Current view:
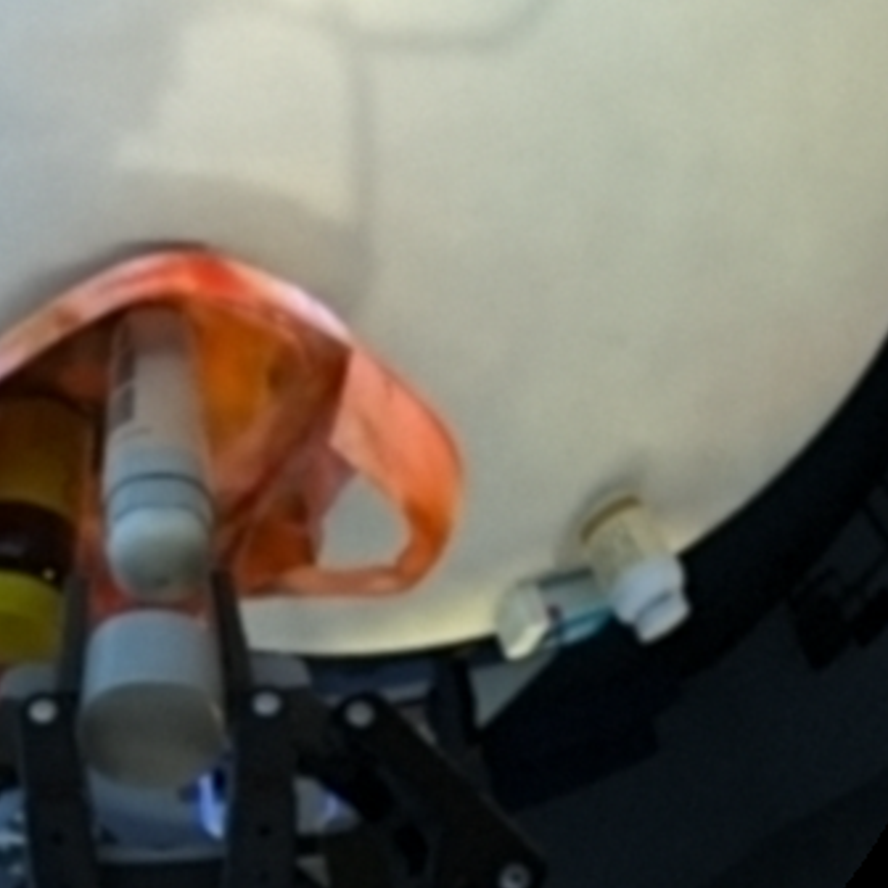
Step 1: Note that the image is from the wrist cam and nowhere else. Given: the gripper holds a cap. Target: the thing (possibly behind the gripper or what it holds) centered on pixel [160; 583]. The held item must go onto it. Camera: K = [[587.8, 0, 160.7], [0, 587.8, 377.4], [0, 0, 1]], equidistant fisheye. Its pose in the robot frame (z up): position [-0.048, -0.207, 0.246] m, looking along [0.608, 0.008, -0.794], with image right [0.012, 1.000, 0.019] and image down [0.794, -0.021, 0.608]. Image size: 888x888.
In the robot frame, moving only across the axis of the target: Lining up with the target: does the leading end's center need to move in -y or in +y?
+y
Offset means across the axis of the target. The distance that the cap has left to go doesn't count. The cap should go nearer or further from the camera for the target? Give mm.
Nearer, 4 mm.
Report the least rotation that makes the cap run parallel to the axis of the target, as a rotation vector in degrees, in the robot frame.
[0, 18, 0]
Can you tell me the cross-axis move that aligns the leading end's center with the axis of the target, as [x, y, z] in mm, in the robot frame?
[-3.9, 2.2, 0.0]
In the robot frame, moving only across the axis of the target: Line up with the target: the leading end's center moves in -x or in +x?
-x
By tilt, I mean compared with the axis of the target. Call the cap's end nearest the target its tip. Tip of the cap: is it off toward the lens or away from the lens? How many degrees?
Away from the lens, 18.2°
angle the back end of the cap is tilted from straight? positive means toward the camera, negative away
+18.2°
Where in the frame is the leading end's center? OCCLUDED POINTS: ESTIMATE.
(153, 675)
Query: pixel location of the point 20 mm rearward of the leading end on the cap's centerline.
(153, 740)
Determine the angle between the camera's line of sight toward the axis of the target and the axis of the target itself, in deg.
57.4 deg
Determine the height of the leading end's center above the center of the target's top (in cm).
2.5 cm
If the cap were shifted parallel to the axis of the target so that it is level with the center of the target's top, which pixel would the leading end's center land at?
(152, 591)
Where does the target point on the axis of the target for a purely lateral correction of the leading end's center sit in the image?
(162, 668)
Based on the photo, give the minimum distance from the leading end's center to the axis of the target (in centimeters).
0.4 cm
